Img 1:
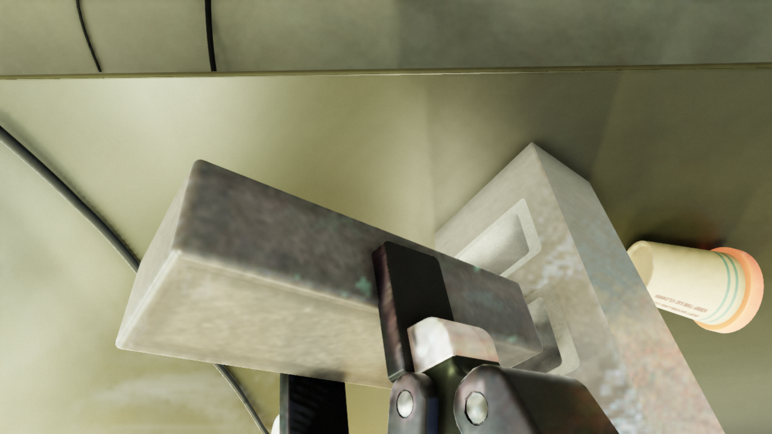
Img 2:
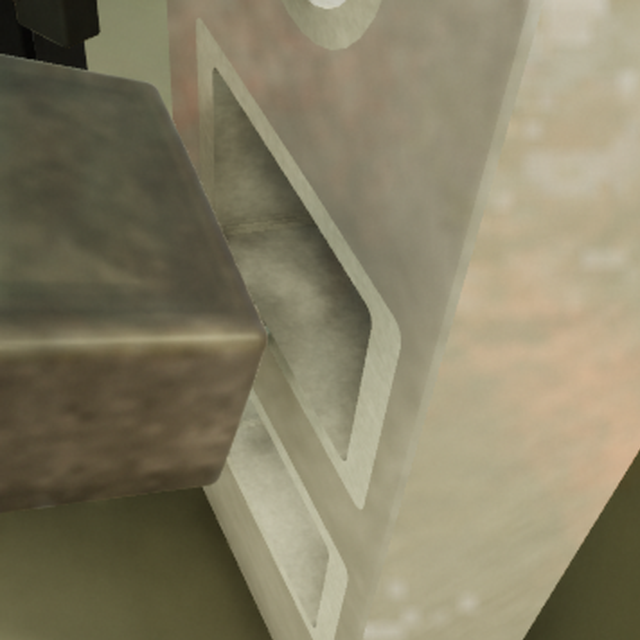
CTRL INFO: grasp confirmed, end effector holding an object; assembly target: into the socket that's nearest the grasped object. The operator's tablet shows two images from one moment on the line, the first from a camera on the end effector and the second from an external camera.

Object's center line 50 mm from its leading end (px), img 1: x=386, y=316
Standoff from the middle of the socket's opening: 0.012 m
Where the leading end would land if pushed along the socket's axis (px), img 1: x=505, y=351
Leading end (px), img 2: x=190, y=280
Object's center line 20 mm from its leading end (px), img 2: x=16, y=275
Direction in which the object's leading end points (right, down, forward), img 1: [0.79, 0.33, 0.52]
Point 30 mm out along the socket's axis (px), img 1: x=446, y=330
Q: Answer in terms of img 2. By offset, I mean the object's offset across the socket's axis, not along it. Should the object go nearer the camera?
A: Yes
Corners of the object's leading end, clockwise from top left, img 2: x=159, y=78, x=279, y=337, x=221, y=488, x=126, y=240
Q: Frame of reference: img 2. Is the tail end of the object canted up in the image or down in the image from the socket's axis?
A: Up
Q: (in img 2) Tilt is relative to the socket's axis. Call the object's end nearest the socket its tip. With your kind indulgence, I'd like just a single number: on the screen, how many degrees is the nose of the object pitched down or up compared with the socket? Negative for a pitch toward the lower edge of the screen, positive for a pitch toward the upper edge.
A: -11°
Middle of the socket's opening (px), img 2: x=279, y=265
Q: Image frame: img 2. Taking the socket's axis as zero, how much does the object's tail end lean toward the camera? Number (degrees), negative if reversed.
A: 6
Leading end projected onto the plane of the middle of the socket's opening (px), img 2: x=275, y=267
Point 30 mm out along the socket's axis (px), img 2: x=37, y=303
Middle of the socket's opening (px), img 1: x=503, y=356
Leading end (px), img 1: x=483, y=341
